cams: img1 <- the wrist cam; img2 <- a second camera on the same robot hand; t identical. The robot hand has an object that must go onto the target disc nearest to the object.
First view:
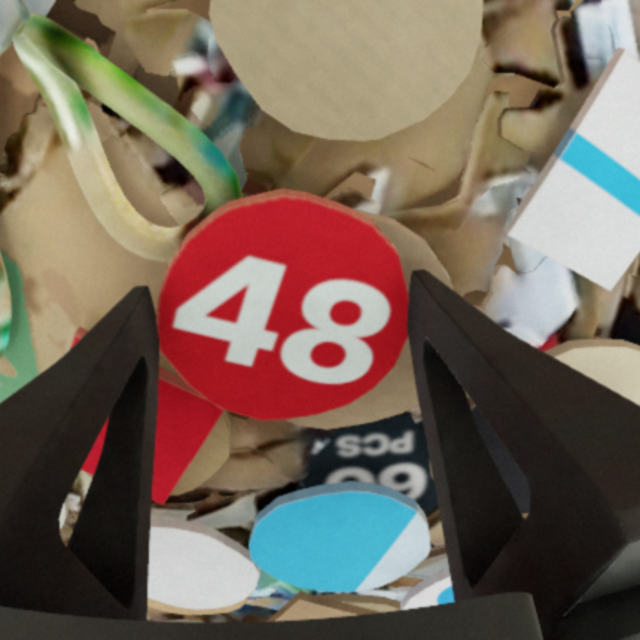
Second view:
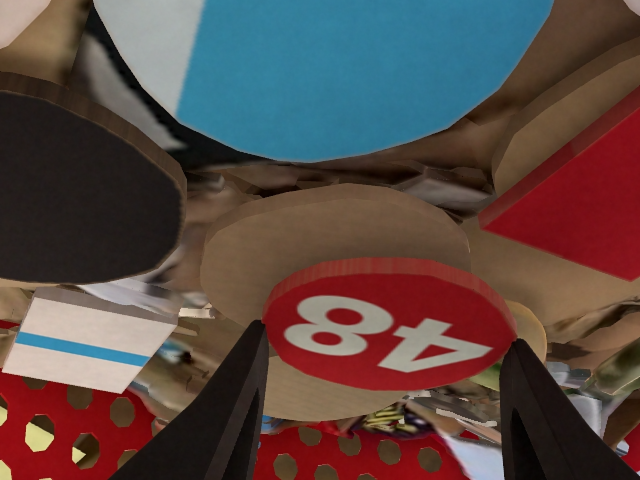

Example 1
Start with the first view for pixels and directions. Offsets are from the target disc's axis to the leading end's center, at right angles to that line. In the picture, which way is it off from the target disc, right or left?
left

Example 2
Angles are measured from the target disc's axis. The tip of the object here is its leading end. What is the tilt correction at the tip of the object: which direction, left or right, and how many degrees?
Right, 6°

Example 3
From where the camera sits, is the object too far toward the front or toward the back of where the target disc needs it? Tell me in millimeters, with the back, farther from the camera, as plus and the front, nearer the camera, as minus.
-9 mm

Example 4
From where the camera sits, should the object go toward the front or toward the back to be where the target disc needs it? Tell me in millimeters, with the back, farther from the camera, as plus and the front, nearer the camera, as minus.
+9 mm

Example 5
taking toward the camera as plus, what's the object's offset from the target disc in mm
+9 mm
